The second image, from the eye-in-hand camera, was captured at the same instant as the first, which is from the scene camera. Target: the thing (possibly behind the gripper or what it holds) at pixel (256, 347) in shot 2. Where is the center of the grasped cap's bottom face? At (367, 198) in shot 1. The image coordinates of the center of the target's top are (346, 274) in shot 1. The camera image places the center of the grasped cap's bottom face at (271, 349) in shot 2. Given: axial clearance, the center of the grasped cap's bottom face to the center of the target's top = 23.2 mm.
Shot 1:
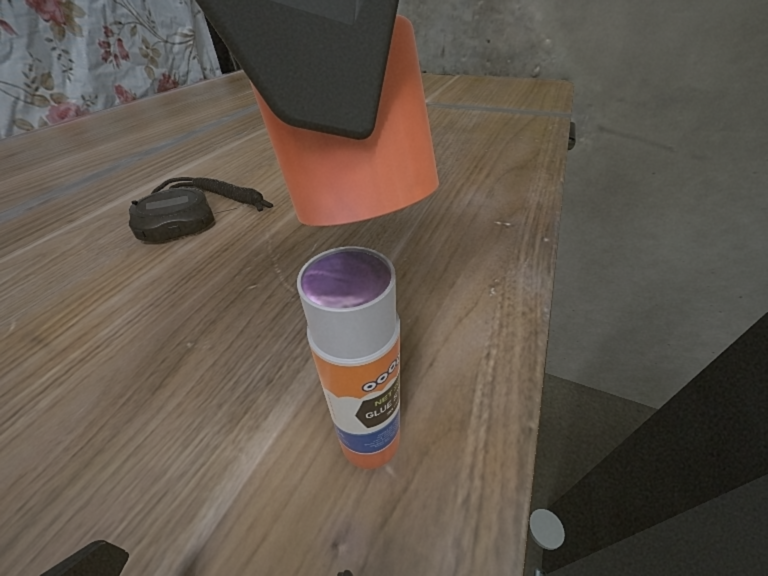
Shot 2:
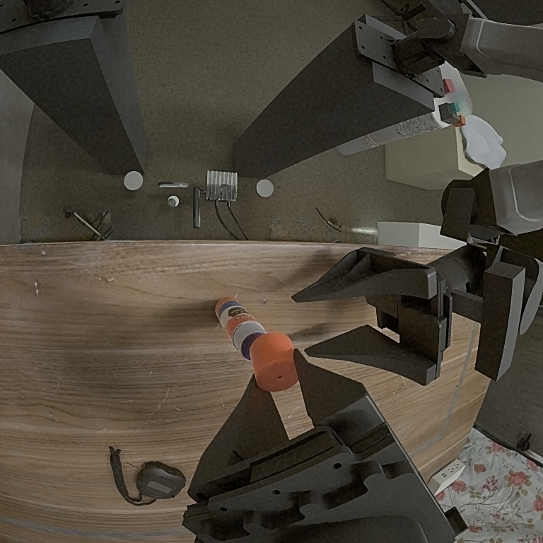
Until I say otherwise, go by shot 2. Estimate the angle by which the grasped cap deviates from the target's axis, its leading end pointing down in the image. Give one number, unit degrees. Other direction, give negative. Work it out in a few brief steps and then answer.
Leading end at (271, 349)
20 mm back along its center line: (278, 371)
If it were straight, that would be at (283, 363)
The difference has a component of 8.2 px down in the image
At about 1.52 px/mm, that's 8.2 / 1.52 = 5.4 mm
Its tail end leans asin(5.4 / 20) = 16° that way, so its leading end points up in the image
Answer: -16
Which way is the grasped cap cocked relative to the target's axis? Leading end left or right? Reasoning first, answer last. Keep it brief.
Leading end at (271, 349)
20 mm back along its center line: (278, 371)
If it were straight, that would be at (283, 363)
The difference has a component of 4.9 px left
At about 1.67 px/mm, that's 4.9 / 1.67 = 2.9 mm
Its tail end leans asin(2.9 / 20) = 8° that way, so its leading end points right
Answer: Right
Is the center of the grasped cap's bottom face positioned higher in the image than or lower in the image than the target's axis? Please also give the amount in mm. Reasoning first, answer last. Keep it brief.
Leading end at (271, 349), target at (256, 347)
Gap along the axis ≈ 23.2 mm
Pushed straight on, it lands at (259, 336)
Its miss has a component of 10.8 px up in the image
Scale that way ≈ 1.29 px/mm
Offset = 10.8 / 1.29 = 8.4 mm
Answer: 8.4 mm higher
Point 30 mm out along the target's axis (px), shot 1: (328, 153)
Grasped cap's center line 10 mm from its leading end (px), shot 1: (353, 143)
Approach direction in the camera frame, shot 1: [0.03, 0.73, 0.68]
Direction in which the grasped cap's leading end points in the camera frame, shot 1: [0.23, 0.85, 0.47]
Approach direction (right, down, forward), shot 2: [-0.35, -0.15, 0.92]
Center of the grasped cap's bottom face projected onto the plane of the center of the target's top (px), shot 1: (374, 287)
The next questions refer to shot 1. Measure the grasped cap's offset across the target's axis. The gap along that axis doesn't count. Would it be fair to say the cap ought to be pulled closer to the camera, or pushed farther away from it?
pushed
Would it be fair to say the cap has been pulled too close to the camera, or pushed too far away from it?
pulled
